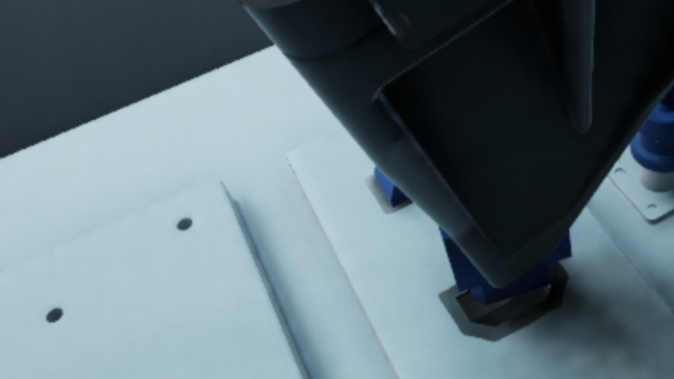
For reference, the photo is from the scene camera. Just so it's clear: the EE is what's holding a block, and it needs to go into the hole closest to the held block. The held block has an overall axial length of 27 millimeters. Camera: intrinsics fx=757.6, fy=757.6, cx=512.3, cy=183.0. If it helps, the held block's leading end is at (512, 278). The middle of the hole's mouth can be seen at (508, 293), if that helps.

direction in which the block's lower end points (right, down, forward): [0.11, 0.62, 0.78]
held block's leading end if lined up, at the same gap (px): (507, 285)
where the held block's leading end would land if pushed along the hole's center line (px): (514, 286)
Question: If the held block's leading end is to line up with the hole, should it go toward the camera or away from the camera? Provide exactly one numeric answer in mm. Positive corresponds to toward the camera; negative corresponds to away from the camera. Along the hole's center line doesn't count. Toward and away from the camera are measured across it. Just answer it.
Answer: 1
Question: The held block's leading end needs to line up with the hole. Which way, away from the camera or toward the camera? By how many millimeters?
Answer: 1 mm toward
